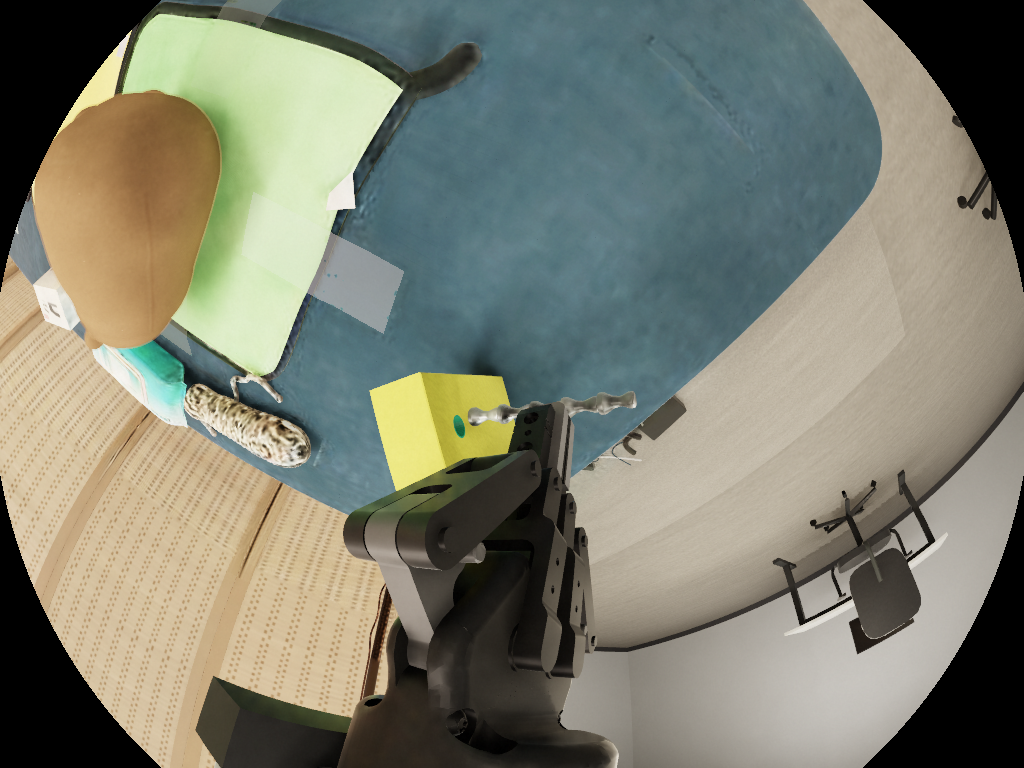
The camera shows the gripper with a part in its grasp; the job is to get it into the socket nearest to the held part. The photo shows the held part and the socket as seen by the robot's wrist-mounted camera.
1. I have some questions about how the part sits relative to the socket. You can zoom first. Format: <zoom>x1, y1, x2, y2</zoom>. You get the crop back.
<zoom>430, 380, 540, 490</zoom>
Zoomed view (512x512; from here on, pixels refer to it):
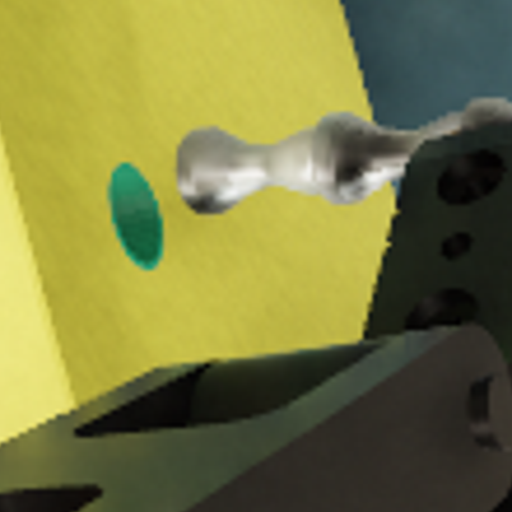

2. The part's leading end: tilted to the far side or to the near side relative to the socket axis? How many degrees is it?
12 degrees to the far side

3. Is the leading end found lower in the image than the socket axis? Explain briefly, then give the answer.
Leading end at (198, 172), socket at (137, 216)
Gap along the axis ≈ 7.4 mm
Pushed straight in, it lands at (140, 188)
Its miss has a component of 26.2 px toward the top of the picture
Scale that way ≈ 8.89 px/mm
Offset = 26.2 / 8.89 = 2.9 mm
=> No

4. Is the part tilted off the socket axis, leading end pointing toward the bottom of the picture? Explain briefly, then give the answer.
Leading end at (198, 172)
20 mm back along its center line: (352, 156)
If it were straight, that would be at (362, 125)
The difference has a component of 27.4 px toward the bottom of the picture
At about 9.38 px/mm, that's 27.4 / 9.38 = 2.9 mm
Its back end leans asin(2.9 / 20) = 8° that way, so its leading end points toward the top of the picture
=> No

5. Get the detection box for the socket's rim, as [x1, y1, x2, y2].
[112, 169, 160, 263]

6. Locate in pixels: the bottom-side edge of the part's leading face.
(205, 215)

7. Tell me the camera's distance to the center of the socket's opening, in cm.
18.7 cm

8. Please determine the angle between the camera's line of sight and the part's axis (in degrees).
55

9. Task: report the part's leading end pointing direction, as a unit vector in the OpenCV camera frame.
[-0.87, 0.13, 0.48]

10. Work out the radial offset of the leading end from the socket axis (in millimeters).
4.1
